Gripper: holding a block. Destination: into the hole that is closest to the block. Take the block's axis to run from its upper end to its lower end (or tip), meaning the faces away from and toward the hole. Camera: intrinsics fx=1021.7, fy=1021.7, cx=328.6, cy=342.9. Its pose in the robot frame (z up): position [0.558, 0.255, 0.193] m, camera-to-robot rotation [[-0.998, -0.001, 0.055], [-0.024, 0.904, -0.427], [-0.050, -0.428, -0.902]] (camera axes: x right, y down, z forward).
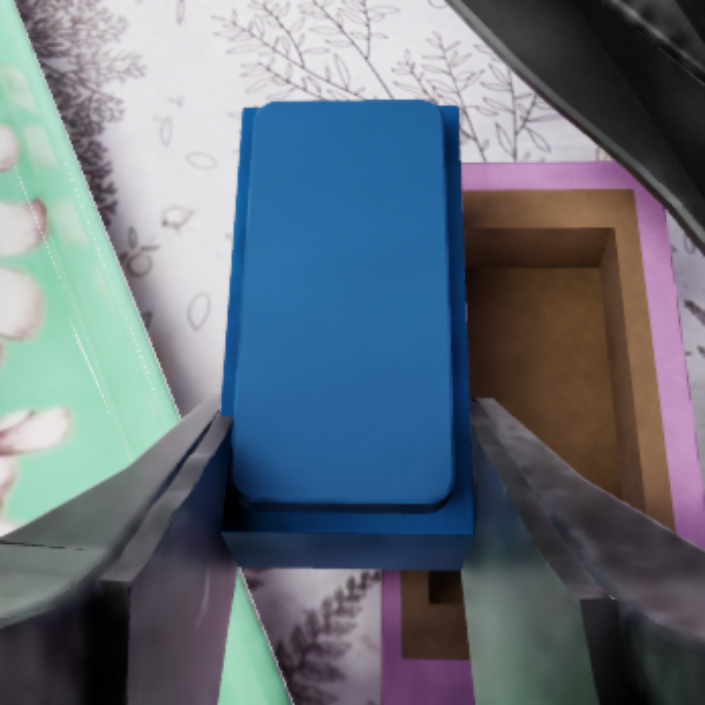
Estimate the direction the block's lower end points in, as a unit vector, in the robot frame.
[0.01, 0.00, -1.00]
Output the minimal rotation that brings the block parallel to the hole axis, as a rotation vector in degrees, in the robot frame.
[0, 0, 0]
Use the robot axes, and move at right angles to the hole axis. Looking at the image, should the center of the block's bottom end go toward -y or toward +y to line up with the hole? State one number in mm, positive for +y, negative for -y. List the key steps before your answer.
Move to the right ≈ 28.5 mm, along [-0.99, 0.14, 0.00]
Move away from the viewer ≈ 3.5 mm, along [-0.14, -0.99, 0.00]
y: 28.5 × 0.14 + 3.5 × -0.99 = 0.5 mm
So: 0.5
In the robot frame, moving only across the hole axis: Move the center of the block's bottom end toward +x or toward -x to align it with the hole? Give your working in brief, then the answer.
Move to the right ≈ 28.5 mm, along [-0.99, 0.14, 0.00]
Move away from the viewer ≈ 3.5 mm, along [-0.14, -0.99, 0.00]
x: 28.5 × -0.99 + 3.5 × -0.14 = -28.7 mm
So: -x
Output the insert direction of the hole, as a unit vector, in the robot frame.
[0.00, 0.00, -1.00]
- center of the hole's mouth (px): [529, 400]
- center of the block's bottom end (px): [350, 357]
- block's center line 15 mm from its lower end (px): [347, 312]
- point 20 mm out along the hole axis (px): [546, 348]
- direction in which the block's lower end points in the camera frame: [0.04, 0.42, 0.90]
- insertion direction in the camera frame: [0.05, 0.43, 0.90]
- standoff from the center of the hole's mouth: 15.7 mm
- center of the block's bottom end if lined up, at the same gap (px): [542, 361]
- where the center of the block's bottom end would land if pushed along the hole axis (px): [353, 397]
